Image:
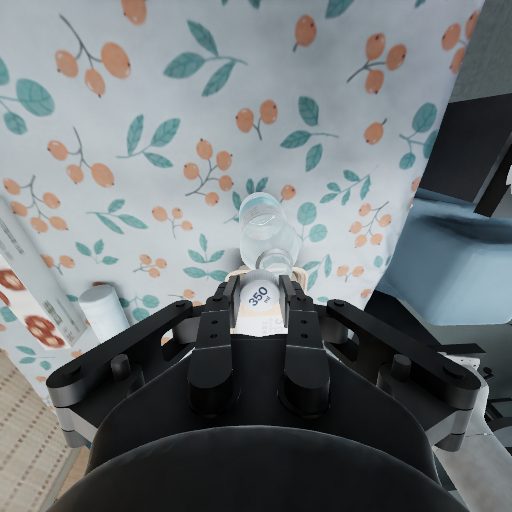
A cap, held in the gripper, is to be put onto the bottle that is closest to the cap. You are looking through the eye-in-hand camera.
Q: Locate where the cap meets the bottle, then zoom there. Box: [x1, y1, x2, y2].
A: [210, 220, 330, 340]
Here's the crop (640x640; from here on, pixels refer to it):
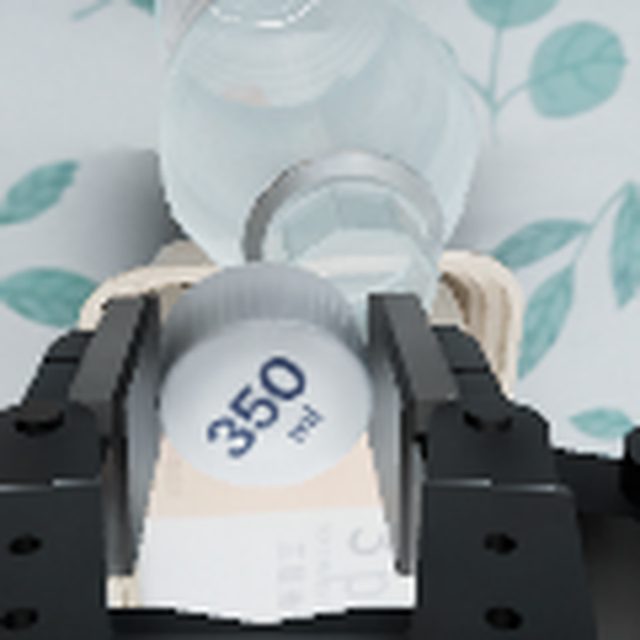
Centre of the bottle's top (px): (358, 295)
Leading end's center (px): (261, 346)
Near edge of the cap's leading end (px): (241, 262)
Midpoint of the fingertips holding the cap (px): (264, 376)
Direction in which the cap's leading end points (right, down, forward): [-0.04, -0.48, 0.88]
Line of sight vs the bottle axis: 37°
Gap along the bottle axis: 3.0 mm
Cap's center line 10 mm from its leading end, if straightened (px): (267, 390)
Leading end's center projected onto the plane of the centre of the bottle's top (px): (259, 333)

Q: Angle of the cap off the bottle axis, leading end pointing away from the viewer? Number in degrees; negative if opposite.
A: +2

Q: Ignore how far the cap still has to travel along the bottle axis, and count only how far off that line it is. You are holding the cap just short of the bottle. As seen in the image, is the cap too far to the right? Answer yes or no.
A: No

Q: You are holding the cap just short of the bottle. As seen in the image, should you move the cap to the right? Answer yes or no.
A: Yes

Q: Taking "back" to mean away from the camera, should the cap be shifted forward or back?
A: forward

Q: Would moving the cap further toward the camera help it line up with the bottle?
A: Yes
